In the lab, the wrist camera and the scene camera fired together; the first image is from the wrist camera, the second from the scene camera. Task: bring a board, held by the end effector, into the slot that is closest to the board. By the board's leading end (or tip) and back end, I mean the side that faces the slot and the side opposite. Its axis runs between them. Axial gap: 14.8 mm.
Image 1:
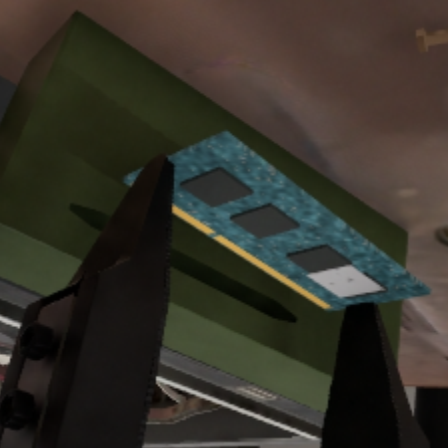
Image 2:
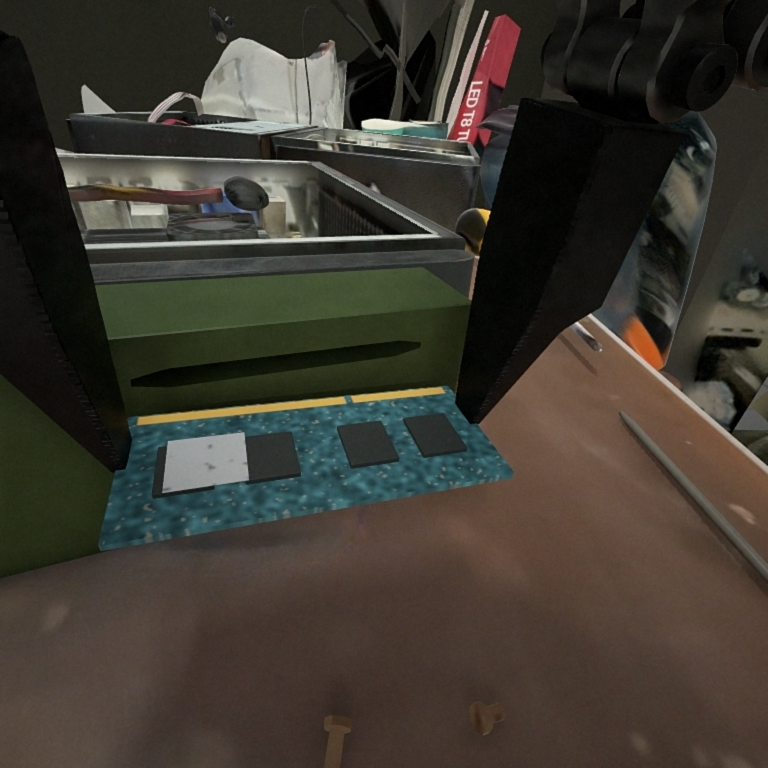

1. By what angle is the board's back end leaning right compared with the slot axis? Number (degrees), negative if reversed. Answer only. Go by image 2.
-6
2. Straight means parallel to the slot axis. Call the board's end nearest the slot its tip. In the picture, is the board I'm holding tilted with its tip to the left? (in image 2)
No
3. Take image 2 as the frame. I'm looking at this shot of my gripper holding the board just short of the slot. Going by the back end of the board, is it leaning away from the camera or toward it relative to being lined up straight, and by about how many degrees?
Toward the camera, 2°
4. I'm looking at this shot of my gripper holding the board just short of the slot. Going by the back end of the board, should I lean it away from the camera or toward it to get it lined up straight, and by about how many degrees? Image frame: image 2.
Away from the camera, 2°
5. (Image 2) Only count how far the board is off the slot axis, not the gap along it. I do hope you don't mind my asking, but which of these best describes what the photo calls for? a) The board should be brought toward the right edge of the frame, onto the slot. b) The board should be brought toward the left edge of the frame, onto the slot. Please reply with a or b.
a
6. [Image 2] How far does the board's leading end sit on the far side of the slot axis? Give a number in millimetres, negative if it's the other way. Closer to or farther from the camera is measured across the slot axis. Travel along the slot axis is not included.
1
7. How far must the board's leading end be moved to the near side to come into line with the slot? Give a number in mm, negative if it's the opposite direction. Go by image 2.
1
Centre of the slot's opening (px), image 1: (195, 269)
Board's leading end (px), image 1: (238, 252)
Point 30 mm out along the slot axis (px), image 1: (276, 239)
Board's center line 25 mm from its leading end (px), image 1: (323, 229)
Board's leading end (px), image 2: (305, 401)
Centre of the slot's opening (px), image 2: (293, 361)
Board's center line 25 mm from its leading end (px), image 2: (329, 485)
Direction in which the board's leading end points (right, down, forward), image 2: [-0.30, -0.54, 0.78]
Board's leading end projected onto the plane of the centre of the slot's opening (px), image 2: (288, 367)
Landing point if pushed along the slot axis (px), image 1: (200, 266)
